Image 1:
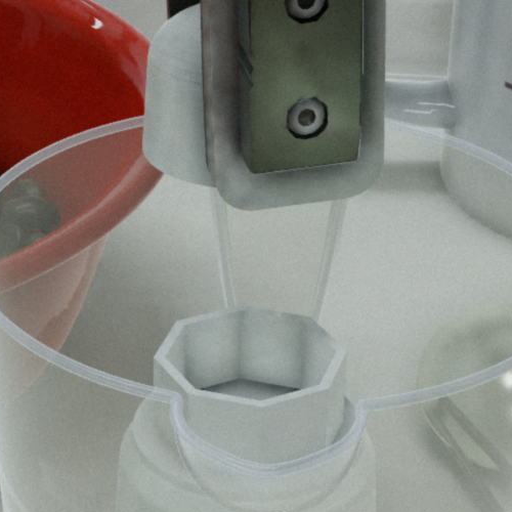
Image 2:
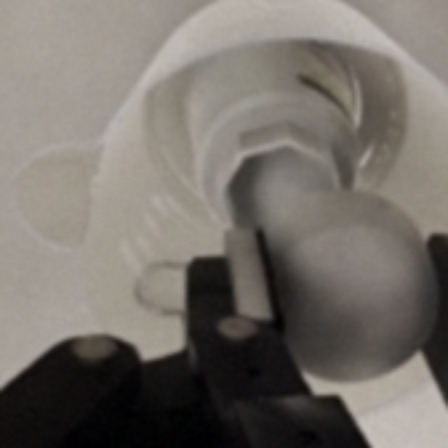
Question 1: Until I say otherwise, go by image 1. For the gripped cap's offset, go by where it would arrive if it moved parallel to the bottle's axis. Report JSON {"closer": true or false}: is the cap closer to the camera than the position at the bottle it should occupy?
{"closer": false}
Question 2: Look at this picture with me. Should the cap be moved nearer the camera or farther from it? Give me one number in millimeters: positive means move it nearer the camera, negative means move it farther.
+9.5 mm
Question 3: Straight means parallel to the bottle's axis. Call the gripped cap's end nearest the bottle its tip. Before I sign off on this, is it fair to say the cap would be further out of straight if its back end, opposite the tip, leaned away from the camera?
Yes
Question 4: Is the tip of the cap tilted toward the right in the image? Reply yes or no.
yes
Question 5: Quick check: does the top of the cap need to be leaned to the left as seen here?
No.
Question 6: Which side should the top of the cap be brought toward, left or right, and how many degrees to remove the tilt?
Right, 4°
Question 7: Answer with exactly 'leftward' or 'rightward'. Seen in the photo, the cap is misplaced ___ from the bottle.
rightward
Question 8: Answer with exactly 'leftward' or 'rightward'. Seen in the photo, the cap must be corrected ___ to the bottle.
leftward
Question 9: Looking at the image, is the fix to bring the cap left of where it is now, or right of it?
The fix is to bring it left.
